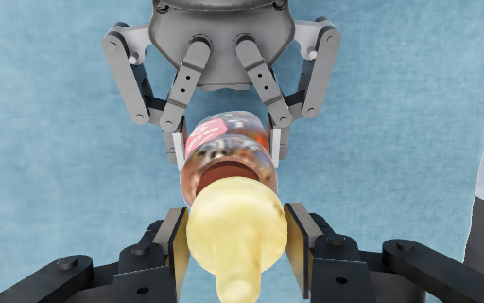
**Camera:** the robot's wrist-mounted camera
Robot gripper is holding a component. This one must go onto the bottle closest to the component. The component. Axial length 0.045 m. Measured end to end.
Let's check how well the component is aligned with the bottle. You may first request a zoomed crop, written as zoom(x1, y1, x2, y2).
zoom(130, 83, 350, 303)
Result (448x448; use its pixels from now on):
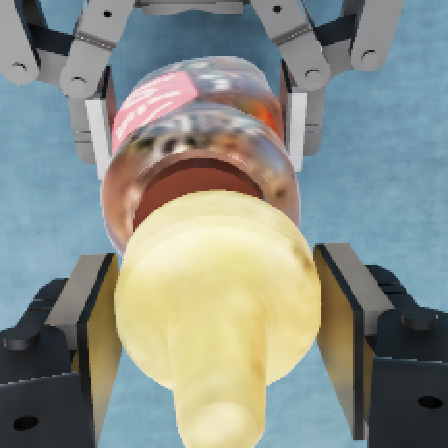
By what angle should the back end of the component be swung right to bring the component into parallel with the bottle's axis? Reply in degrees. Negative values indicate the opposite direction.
1
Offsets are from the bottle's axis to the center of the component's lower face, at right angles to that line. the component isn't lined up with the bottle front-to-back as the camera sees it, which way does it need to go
back, away from the camera
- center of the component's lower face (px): x=217, y=278
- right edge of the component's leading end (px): x=313, y=273
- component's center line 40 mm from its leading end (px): x=221, y=399
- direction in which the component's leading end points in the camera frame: [-0.03, -0.29, 0.96]
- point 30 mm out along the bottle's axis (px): x=204, y=290
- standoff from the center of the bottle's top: 30.7 mm
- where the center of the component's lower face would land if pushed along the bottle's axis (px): x=213, y=223
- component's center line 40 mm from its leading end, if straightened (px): x=225, y=394
